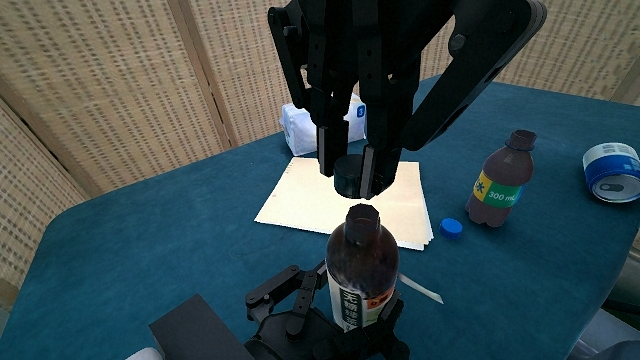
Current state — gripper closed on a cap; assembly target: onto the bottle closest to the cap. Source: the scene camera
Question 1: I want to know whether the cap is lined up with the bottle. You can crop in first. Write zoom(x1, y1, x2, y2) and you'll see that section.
zoom(300, 130, 410, 240)
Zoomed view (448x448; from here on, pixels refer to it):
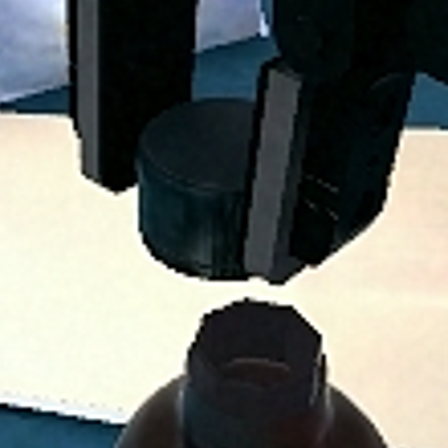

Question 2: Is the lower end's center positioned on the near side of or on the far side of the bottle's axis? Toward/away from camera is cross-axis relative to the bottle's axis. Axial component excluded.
far side

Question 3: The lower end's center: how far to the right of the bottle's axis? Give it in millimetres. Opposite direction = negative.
-7

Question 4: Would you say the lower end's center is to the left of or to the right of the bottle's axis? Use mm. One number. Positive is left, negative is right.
+7

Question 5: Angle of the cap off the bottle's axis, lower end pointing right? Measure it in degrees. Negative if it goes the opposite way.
-1

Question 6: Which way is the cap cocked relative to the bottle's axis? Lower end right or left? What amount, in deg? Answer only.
left, 1°

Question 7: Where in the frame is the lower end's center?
(221,226)

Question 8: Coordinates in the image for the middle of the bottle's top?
(257,342)

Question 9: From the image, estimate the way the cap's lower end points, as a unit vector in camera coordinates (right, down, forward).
[0.06, 0.79, 0.61]

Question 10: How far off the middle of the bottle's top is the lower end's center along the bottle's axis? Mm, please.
23 mm

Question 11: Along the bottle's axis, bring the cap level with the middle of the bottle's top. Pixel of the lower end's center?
(220,316)

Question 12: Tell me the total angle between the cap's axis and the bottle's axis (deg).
1°
